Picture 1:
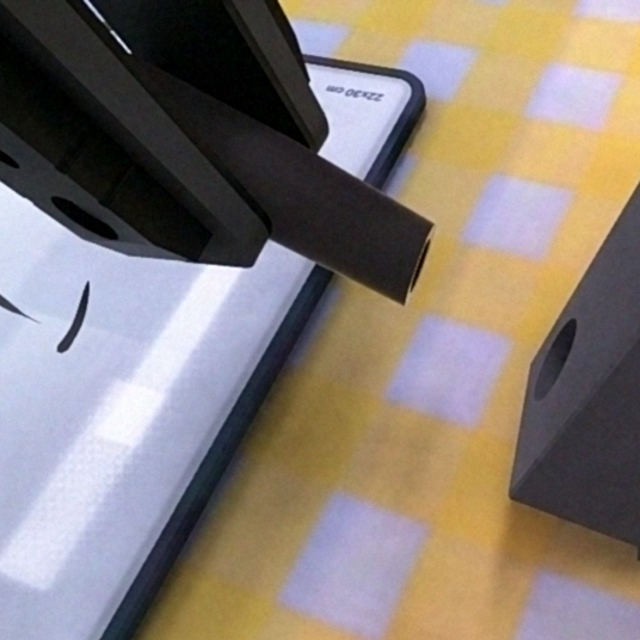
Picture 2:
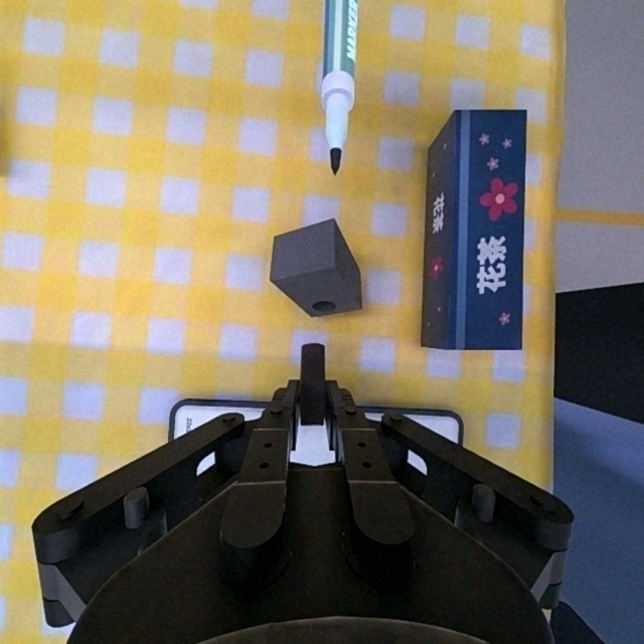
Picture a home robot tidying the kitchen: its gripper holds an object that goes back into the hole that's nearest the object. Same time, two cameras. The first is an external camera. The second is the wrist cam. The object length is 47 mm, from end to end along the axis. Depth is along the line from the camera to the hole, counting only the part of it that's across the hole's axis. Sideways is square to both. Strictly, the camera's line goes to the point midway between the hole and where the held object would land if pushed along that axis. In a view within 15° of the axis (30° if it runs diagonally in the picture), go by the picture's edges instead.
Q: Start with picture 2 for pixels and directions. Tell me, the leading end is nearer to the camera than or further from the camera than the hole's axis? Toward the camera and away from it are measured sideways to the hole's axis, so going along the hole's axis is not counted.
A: Further
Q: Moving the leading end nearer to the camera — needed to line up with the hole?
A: Yes
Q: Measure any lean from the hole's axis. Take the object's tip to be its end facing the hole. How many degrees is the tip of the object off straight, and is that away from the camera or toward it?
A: 5°, away from the camera
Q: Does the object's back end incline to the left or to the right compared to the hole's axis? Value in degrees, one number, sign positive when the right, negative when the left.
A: 1
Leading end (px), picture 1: [422, 266]
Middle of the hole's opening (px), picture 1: [554, 360]
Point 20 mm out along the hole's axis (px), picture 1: [452, 312]
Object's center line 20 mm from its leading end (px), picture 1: [306, 205]
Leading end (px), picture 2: [313, 346]
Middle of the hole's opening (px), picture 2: [324, 306]
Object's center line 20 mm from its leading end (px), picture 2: [312, 377]
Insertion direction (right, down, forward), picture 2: [0.01, -0.92, 0.39]
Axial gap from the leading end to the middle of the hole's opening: 27.9 mm
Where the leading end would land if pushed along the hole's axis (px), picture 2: [314, 307]
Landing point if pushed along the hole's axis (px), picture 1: [560, 333]
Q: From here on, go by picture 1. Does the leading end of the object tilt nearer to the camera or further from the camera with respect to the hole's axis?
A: Further
